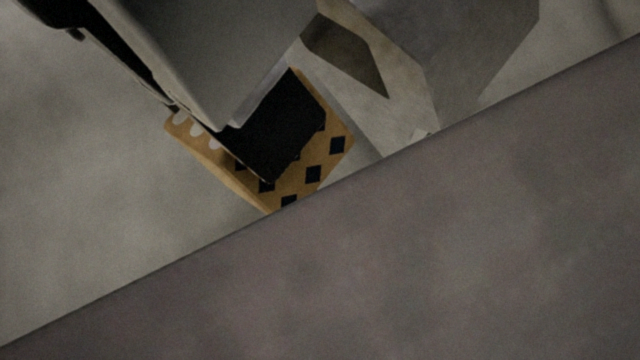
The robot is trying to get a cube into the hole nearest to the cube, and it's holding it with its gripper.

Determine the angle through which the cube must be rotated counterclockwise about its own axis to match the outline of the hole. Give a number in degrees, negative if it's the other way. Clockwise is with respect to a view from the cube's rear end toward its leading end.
-22
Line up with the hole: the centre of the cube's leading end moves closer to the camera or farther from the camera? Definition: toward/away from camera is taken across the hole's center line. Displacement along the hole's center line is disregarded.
farther
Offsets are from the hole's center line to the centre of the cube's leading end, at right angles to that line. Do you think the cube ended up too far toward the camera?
Yes
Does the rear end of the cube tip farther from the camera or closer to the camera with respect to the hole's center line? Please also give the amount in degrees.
closer, 1 degree
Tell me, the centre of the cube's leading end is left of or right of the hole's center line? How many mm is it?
0 mm
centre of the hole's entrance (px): (332, 44)
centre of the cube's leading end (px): (297, 89)
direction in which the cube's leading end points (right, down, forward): [0.63, -0.76, 0.14]
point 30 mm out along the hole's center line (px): (259, 133)
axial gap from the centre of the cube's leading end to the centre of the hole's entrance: 16 mm
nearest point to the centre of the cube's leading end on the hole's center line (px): (295, 90)
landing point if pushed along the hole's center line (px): (335, 43)
